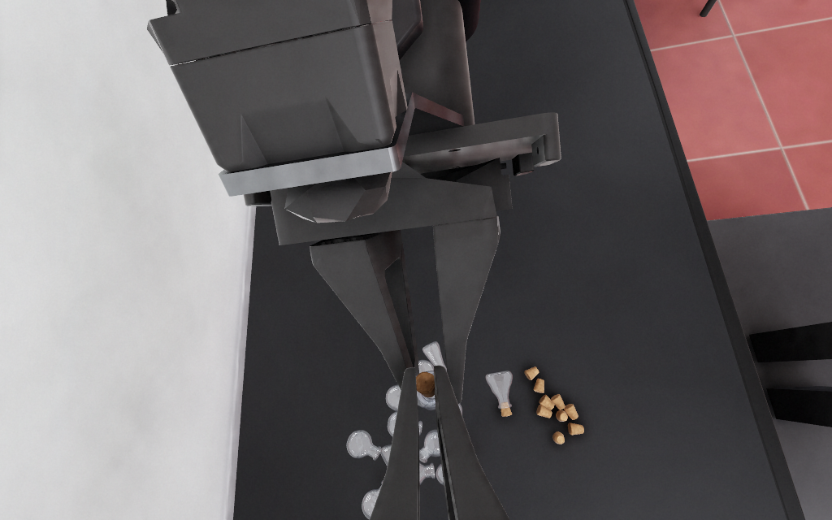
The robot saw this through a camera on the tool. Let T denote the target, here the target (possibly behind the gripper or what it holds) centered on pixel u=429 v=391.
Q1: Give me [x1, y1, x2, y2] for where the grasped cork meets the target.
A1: [380, 350, 480, 450]
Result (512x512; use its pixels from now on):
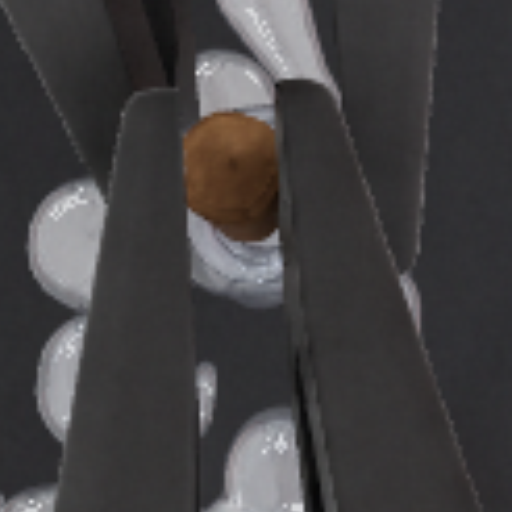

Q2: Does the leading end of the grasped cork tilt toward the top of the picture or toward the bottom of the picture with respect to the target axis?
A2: down

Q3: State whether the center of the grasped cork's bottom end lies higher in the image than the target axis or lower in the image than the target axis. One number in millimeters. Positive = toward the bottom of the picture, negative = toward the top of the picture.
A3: -0.3

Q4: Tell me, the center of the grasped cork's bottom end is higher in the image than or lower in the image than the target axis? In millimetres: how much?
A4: 0.3 mm higher

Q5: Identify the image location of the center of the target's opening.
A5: [251, 209]

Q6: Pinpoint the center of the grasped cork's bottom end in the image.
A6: [251, 208]

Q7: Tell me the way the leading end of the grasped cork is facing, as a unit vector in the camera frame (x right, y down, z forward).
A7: [0.20, 0.57, 0.80]

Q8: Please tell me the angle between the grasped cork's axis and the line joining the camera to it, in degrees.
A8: 19

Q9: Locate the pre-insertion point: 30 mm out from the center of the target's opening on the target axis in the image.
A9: [181, 229]

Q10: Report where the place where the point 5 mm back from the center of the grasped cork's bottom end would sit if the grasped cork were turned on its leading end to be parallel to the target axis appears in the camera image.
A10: [241, 211]

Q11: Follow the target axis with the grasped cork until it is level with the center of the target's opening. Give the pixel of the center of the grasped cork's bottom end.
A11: [259, 206]

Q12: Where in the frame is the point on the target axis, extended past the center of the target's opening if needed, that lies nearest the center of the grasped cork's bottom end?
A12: [242, 212]
